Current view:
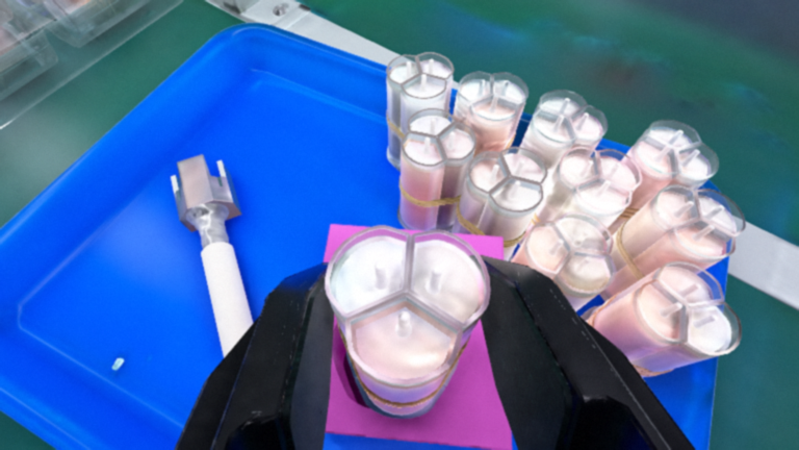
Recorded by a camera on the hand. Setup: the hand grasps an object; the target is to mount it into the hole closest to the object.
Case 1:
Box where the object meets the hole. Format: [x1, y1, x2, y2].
[220, 170, 500, 450]
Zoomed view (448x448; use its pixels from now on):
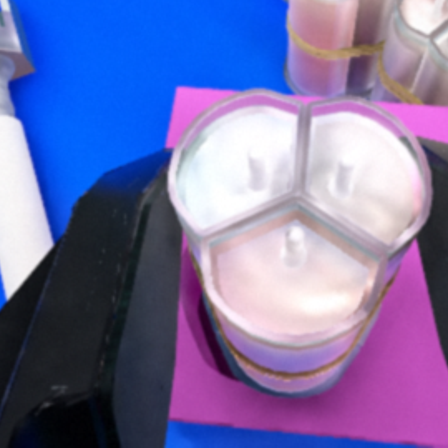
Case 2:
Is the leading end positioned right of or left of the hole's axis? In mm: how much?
right, 6.1 mm
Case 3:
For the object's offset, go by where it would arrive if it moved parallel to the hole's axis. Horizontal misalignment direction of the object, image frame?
right
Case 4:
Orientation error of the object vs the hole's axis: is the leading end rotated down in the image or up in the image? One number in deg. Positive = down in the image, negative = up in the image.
1
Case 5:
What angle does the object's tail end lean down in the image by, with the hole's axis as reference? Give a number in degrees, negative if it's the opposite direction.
-1
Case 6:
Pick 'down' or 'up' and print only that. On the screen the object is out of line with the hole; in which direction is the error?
down
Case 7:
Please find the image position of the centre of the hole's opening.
[263, 286]
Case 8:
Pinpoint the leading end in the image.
[291, 298]
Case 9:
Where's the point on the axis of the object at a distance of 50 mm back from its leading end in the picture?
[296, 227]
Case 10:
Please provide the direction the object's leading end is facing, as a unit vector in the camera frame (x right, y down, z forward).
[-0.01, 0.50, 0.87]
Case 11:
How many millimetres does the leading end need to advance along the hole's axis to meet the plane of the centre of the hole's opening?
Unclear when looking along the axis: about 0 to 9 mm. A look from the side would settle it.
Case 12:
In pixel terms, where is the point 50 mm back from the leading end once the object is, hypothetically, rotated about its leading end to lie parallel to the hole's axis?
[291, 235]
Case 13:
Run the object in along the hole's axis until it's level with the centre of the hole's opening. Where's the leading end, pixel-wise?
[291, 300]
